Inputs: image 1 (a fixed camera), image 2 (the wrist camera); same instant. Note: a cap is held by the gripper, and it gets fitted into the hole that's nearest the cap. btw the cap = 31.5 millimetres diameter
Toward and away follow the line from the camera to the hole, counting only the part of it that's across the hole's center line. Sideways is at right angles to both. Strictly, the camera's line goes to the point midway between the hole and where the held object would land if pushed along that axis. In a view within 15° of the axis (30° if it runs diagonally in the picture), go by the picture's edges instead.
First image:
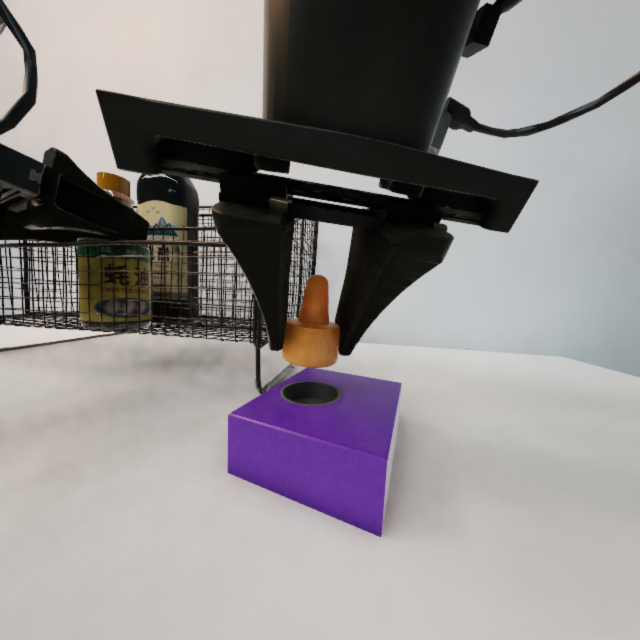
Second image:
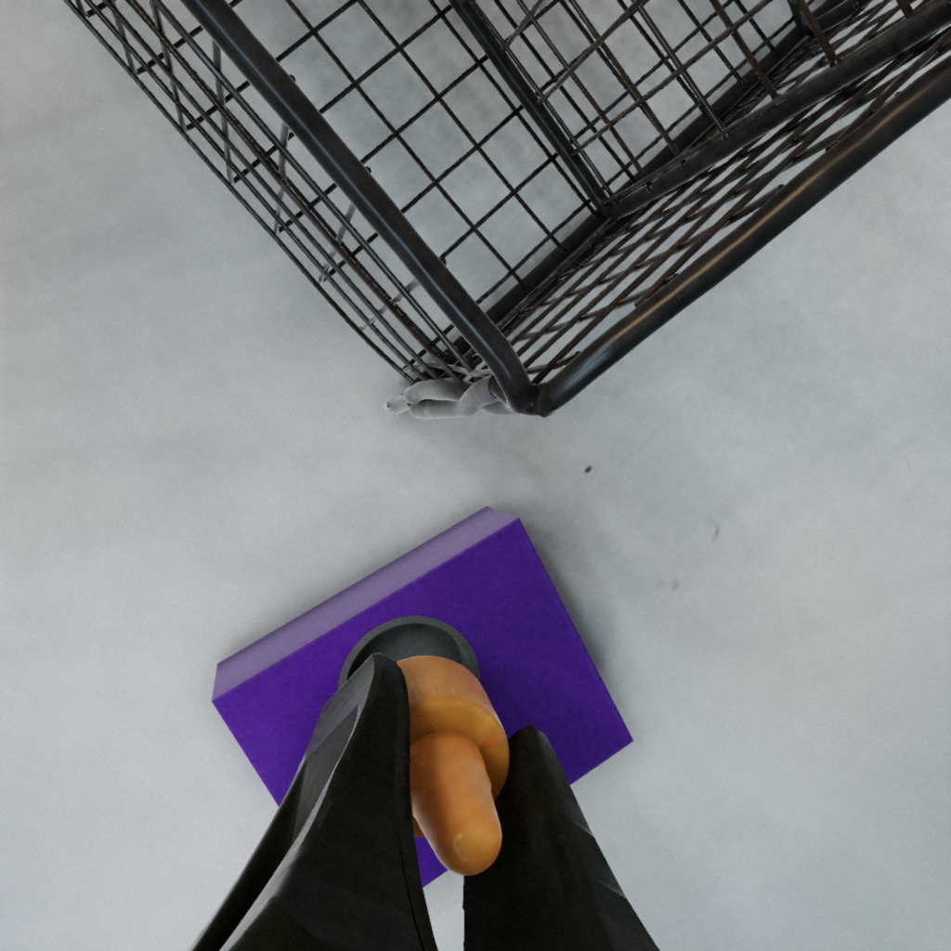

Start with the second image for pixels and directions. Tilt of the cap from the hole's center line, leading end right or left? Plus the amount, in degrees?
Right, 3°
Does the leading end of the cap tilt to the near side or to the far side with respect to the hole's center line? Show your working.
If it were straight, the cap would be seen about 25° from end-on
It's seen about 30° from end-on
Its back end leans 30 - 25 = 5° to the far side, so its leading end points to the near side
Answer: Near side
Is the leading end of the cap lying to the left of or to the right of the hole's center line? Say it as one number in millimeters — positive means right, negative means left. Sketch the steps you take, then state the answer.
Leading end at (419, 721), hole at (410, 687)
Gap along the axis ≈ 20.9 mm
Pushed straight in, it lands at (401, 689)
Its miss has a component of 9.3 px left
Scale that way ≈ 4.15 px/mm
Offset = 9.3 / 4.15 = 2.2 mm
Answer: -2.2
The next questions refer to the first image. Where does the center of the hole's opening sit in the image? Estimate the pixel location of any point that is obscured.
(310, 391)
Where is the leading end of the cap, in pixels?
(309, 357)
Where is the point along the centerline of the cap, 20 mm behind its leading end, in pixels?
(313, 322)
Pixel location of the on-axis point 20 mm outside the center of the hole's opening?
(312, 358)
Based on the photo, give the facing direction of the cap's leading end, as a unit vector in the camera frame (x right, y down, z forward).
[-0.11, 0.98, 0.18]
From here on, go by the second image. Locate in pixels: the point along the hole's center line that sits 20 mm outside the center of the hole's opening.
(428, 717)
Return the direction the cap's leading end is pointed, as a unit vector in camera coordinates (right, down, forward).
[-0.27, -0.17, 0.95]
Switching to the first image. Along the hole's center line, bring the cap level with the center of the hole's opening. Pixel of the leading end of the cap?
(308, 393)
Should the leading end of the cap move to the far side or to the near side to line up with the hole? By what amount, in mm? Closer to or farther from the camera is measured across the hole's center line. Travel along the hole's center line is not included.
Far side, 1.7 mm
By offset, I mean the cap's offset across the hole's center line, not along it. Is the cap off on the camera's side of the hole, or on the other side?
the camera's side
